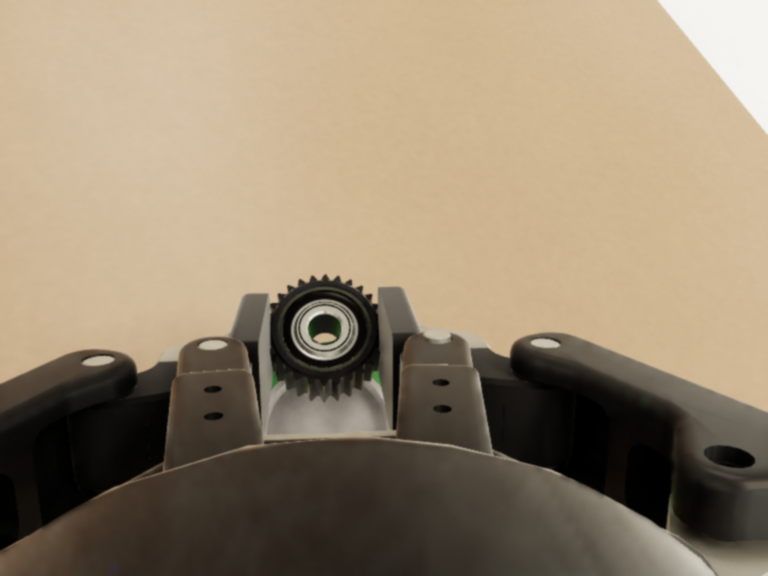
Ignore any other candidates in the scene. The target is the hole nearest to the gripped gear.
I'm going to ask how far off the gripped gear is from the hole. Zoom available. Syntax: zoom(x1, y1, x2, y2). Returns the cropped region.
zoom(120, 130, 530, 540)
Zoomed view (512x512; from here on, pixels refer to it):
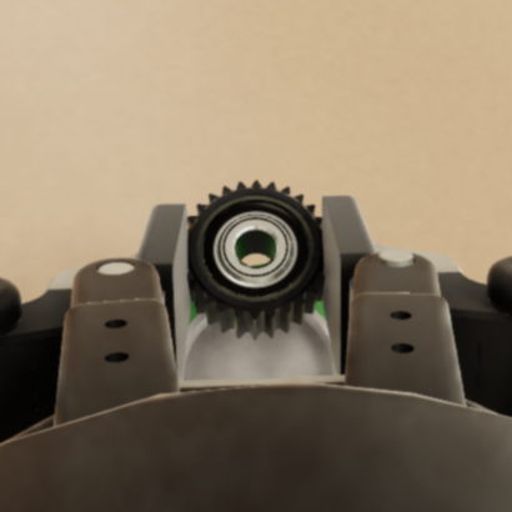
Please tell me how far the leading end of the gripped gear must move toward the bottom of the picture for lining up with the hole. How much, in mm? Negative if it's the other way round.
17.6
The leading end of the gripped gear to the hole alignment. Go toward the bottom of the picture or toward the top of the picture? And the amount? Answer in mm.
Down, 17.6 mm
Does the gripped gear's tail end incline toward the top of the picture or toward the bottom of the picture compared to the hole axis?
Up
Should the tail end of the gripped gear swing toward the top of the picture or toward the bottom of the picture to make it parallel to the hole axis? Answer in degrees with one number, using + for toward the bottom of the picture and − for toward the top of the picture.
7
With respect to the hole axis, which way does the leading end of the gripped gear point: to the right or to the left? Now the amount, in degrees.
Right, 1 deg
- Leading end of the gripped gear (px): (256, 272)
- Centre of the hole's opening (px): (259, 370)
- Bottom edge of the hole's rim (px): (257, 450)
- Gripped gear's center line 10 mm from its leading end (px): (255, 251)
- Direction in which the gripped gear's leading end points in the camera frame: [-0.06, 0.46, 0.89]
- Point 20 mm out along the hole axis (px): (260, 349)
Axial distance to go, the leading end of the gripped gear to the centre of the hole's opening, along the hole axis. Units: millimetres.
Can't tell exactly when looking along the axis: roughly 2 to 24 mm. A look from the side would settle it.
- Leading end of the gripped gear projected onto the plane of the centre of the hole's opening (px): (255, 285)
